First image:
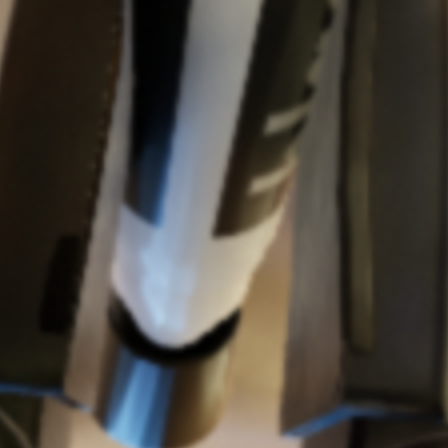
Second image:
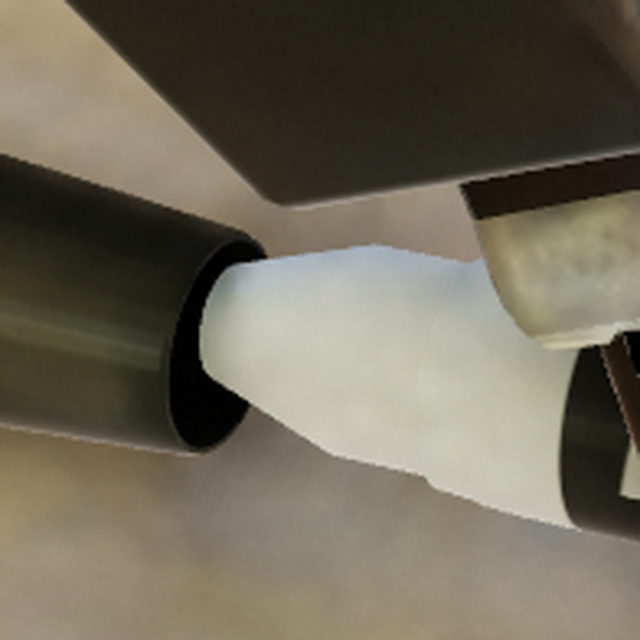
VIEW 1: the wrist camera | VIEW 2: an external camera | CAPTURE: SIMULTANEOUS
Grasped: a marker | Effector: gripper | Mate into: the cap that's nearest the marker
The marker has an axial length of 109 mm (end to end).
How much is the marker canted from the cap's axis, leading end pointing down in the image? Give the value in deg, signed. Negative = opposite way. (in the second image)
1
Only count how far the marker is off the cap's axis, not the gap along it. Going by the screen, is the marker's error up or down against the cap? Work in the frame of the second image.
The error is up on the screen.
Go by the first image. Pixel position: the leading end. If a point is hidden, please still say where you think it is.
(172, 315)
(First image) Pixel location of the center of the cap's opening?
(174, 303)
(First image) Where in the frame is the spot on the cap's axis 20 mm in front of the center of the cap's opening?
(194, 201)
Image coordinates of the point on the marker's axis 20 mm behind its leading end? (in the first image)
(190, 214)
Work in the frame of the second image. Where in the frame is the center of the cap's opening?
(221, 344)
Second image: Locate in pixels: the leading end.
(228, 321)
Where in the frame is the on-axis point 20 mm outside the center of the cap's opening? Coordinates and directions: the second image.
(483, 407)
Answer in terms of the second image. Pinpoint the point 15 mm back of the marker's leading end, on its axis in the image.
(424, 364)
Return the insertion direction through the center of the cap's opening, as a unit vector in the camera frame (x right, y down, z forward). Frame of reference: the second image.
[-0.91, -0.19, 0.37]
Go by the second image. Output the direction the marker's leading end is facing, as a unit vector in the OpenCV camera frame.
[-0.91, -0.18, 0.37]
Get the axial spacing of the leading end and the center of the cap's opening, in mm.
1
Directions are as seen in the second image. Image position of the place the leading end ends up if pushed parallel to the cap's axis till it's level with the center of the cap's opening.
(221, 320)
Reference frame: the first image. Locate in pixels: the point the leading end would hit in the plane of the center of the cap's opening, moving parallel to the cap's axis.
(171, 317)
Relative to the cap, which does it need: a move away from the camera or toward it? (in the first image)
away
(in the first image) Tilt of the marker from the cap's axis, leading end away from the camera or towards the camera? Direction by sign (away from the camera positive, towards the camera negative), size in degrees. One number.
1
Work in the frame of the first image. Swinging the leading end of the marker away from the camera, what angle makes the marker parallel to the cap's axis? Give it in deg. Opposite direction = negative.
-1
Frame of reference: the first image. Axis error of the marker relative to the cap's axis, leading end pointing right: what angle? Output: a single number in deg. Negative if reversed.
0
